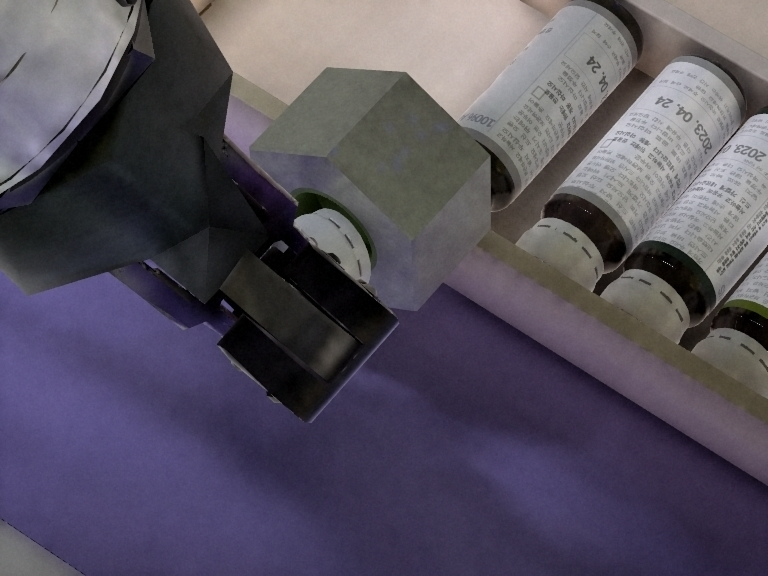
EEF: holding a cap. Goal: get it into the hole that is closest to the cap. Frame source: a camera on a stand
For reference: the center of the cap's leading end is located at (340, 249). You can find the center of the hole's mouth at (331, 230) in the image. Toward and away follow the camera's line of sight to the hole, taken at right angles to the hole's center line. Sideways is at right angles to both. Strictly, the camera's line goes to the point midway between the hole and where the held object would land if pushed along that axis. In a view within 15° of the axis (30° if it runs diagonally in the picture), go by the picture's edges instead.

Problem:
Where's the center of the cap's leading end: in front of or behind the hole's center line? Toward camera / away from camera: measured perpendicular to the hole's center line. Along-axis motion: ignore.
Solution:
In front
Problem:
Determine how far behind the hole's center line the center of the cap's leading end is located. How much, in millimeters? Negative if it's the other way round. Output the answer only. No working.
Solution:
-3.4
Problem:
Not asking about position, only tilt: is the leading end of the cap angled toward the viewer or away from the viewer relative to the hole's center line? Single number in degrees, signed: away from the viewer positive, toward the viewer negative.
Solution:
5
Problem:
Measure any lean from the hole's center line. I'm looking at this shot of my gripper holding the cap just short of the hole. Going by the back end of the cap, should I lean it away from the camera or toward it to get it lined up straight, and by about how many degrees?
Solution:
Away from the camera, 5°
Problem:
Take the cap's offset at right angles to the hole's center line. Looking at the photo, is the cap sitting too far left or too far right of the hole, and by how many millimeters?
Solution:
Too far right, 4.4 mm
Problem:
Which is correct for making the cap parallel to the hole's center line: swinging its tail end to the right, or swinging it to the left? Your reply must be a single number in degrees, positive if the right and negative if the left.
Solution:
16
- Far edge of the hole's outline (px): (316, 247)
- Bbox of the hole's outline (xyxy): [292, 192, 371, 268]
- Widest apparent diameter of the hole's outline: 100 px
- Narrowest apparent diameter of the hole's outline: 47 px
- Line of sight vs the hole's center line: 62°
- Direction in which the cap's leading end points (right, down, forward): [0.73, -0.41, 0.54]
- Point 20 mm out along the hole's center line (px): (278, 288)
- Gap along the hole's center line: 3.8 mm
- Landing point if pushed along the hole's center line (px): (350, 238)
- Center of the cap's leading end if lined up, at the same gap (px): (321, 241)
